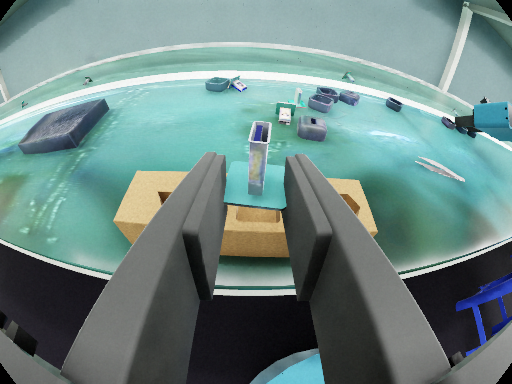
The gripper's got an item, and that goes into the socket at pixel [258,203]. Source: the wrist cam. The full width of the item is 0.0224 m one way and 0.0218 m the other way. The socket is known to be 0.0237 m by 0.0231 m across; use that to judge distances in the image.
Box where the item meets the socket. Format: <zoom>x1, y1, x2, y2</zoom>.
<zoom>150, 120, 380, 350</zoom>
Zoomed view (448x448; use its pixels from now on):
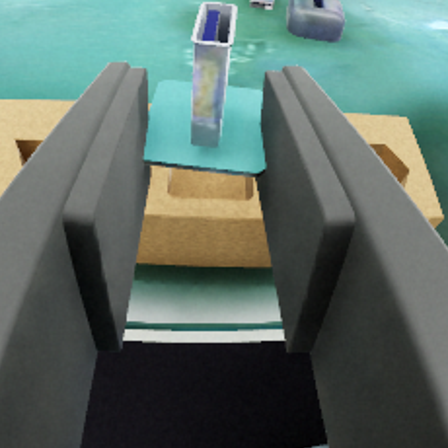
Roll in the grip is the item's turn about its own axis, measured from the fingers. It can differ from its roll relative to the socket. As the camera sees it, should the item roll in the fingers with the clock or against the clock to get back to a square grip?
against the clock
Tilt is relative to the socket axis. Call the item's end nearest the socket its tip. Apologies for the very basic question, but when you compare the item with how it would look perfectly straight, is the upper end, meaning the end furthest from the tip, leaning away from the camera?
Yes
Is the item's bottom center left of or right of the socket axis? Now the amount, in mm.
1.7 mm left
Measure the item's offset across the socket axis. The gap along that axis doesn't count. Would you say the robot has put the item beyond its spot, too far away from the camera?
No
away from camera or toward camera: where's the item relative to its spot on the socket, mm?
toward camera, 19.2 mm
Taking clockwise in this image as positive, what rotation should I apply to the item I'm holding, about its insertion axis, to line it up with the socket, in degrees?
-6°
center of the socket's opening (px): (210, 163)
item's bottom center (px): (206, 130)
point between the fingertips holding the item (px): (204, 124)
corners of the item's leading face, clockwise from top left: (159, 88), (264, 100), (263, 183), (135, 168)
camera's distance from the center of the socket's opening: 11.5 cm
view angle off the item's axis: 47 deg
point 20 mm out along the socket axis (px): (215, 112)
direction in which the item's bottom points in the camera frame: [-0.05, 0.71, 0.70]
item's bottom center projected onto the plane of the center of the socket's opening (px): (199, 222)
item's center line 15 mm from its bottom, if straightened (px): (210, 67)
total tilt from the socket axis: 4 deg
